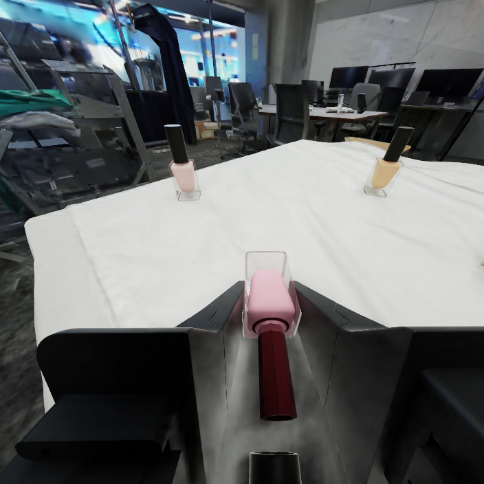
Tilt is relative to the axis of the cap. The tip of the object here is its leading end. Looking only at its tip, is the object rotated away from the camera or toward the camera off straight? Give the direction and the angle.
Toward the camera, 4°
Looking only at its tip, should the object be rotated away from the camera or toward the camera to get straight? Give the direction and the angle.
Away from the camera, 4°
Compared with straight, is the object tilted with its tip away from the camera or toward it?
It's tilted with its tip toward the camera.
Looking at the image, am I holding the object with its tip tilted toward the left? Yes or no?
No
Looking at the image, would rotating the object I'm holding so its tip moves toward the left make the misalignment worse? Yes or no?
No
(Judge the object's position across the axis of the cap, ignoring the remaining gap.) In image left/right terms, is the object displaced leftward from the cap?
No
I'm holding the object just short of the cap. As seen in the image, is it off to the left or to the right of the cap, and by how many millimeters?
To the right, 2.3 mm
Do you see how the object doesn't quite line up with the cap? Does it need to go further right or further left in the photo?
It needs to go further left.
